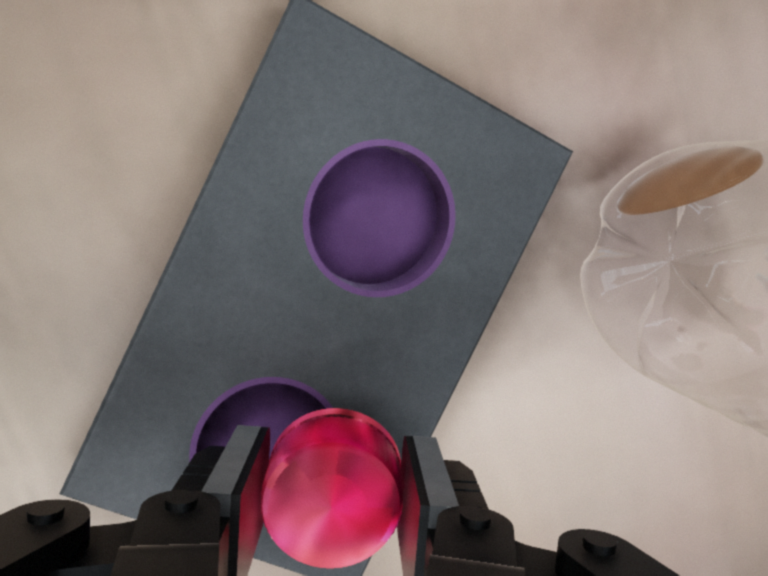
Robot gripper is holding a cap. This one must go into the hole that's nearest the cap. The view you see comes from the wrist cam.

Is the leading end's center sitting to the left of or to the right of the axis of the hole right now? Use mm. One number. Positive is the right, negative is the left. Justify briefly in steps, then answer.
Leading end at (335, 469), hole at (268, 451)
Gap along the axis ≈ 8.7 mm
Pushed straight in, it lands at (329, 454)
Its miss has a component of 58.0 px to the right
Scale that way ≈ 4.29 px/mm
Offset = 58.0 / 4.29 = 13.5 mm
=> 13.5

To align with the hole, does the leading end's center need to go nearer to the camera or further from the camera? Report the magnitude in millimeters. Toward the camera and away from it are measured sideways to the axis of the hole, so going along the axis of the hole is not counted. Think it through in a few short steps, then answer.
Leading end at (335, 469), hole at (268, 451)
Gap along the axis ≈ 8.7 mm
Pushed straight in, it lands at (329, 454)
Its miss has a component of 21.3 px further from the camera
Scale that way ≈ 3.94 px/mm
Offset = 21.3 / 3.94 = 5.4 mm
=> 5.4 mm nearer

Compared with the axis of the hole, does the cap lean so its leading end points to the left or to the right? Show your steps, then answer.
Leading end at (335, 469)
10 mm back along its center line: (332, 492)
If it were straight, that would be at (342, 489)
The difference has a component of 10.1 px to the left
At about 4.72 px/mm, that's 10.1 / 4.72 = 2.1 mm
Its tail end leans asin(2.1 / 10) = 12° that way, so its leading end points to the right
=> right
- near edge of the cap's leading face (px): (319, 409)
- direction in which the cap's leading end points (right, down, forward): [-0.02, -0.23, 0.97]
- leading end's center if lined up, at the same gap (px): (271, 466)
